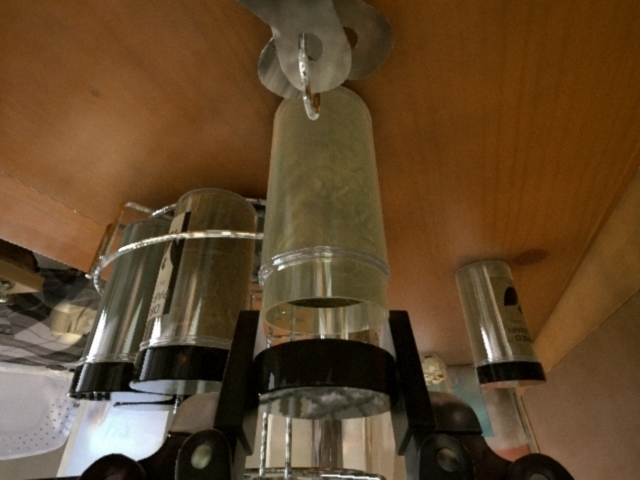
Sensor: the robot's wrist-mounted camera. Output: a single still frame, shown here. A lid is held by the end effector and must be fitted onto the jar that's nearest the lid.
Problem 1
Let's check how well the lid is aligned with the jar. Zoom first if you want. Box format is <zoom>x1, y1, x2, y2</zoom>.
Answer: <zoom>210, 220, 470, 480</zoom>
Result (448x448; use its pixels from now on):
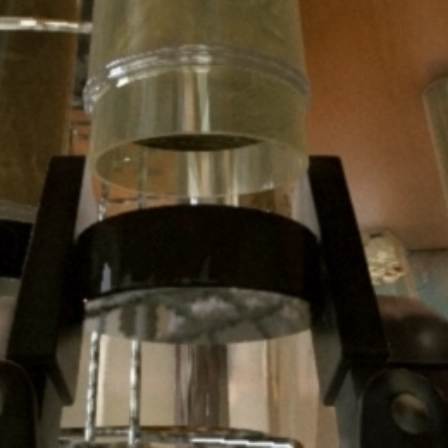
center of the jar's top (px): [198, 169]
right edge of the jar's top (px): [308, 168]
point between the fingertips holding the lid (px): [197, 182]
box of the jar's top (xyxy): [87, 130, 310, 197]
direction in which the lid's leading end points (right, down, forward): [0.00, -0.79, 0.62]
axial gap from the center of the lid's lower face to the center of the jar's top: 12.2 mm
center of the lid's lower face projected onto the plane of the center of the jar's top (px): [196, 184]
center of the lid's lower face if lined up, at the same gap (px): [199, 239]

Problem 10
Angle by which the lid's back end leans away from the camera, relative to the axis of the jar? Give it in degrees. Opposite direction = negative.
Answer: -8

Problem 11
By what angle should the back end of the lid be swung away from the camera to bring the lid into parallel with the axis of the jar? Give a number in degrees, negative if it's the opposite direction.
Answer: 8

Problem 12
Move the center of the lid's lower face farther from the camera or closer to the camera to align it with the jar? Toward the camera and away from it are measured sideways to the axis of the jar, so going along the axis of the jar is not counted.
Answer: closer

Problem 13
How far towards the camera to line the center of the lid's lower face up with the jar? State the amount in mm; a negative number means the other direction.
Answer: 9.7

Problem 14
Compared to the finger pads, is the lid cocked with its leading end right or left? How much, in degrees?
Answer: 0°
